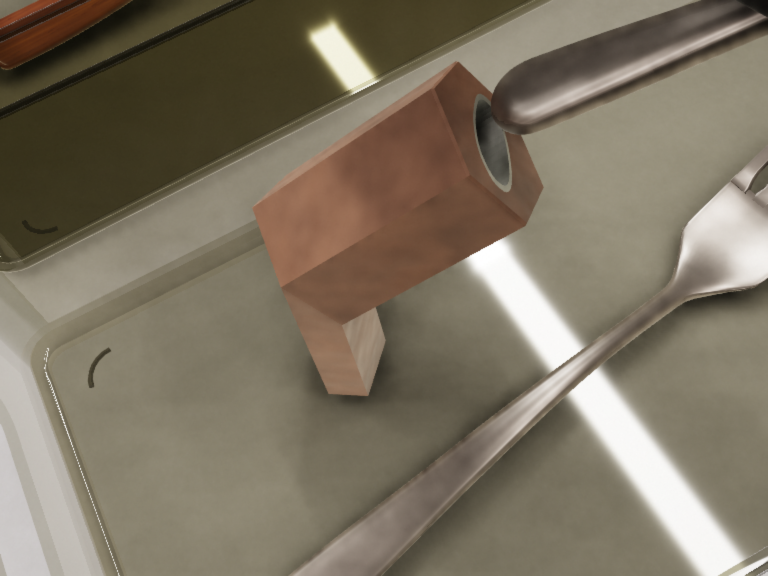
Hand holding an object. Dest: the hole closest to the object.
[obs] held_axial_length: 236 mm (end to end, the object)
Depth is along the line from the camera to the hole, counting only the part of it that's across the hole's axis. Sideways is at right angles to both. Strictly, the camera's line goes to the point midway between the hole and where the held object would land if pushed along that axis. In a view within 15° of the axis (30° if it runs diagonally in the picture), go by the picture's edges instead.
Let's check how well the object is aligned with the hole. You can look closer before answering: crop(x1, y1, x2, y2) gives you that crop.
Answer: crop(348, 0, 768, 420)
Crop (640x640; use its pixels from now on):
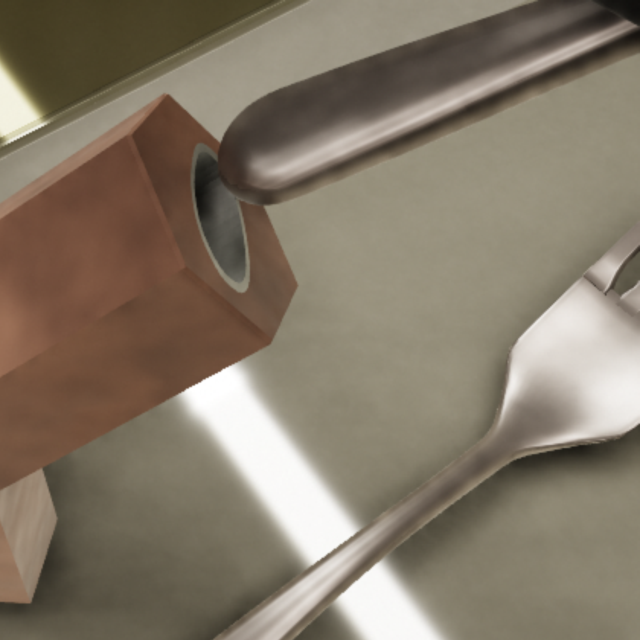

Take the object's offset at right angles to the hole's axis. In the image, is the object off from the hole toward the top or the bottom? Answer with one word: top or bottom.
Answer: top

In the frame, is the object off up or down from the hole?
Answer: up

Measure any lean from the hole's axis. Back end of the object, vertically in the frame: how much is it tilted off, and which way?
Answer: 10°, down

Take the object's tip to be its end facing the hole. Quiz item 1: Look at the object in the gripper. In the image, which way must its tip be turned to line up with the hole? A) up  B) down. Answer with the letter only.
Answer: B

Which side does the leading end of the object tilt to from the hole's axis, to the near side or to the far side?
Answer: near side

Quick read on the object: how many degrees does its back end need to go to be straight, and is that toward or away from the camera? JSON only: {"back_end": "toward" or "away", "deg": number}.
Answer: {"back_end": "toward", "deg": 5}
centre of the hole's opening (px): (219, 214)
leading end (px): (218, 170)
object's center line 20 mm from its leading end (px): (368, 109)
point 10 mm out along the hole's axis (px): (284, 174)
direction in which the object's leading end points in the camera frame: [-0.86, 0.29, 0.42]
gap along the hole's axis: 0.27 cm
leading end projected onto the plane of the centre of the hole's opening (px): (201, 180)
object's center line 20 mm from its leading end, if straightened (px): (353, 85)
